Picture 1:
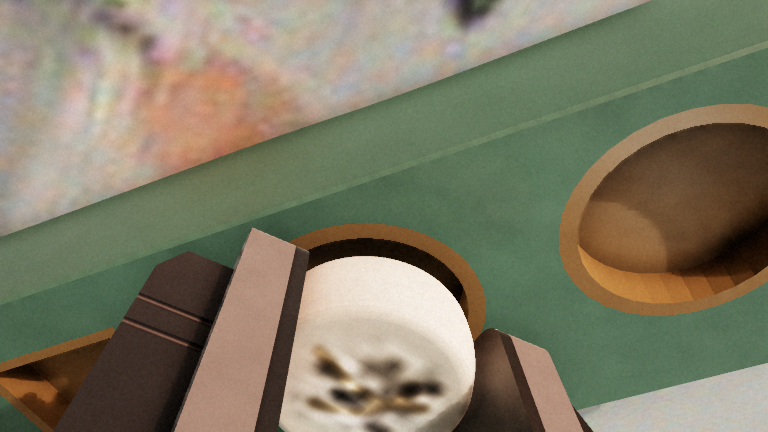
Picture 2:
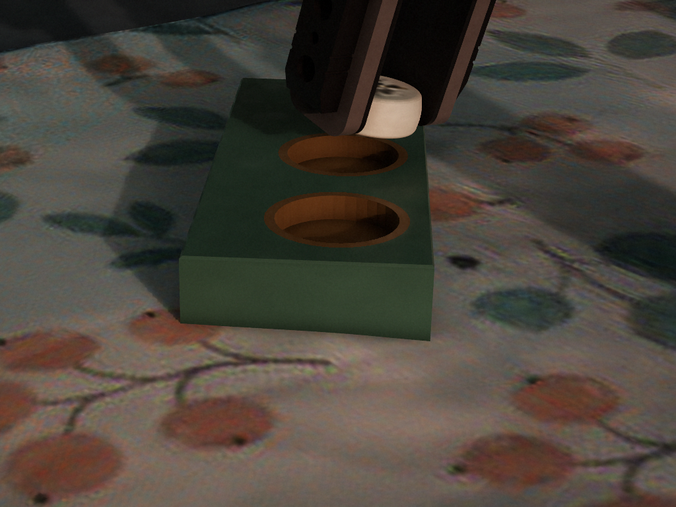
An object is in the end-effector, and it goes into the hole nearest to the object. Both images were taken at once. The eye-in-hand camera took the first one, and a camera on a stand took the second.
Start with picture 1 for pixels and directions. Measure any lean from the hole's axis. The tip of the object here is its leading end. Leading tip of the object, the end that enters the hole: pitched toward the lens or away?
Away
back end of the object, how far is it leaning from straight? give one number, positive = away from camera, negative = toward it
-7°
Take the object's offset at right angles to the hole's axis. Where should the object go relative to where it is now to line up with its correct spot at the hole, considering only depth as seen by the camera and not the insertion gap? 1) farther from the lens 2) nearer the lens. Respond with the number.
1
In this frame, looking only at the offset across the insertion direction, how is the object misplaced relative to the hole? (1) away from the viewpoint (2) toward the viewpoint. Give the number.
2
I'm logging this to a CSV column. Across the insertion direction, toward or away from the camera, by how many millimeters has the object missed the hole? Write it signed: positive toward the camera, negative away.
7
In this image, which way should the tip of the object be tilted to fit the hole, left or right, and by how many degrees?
Left, 4 degrees
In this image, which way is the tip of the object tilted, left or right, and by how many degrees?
Right, 4 degrees
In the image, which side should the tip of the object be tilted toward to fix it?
Left
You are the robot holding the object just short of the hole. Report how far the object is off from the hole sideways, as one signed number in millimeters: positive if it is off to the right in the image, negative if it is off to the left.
+1 mm
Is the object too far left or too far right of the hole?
right
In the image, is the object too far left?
No
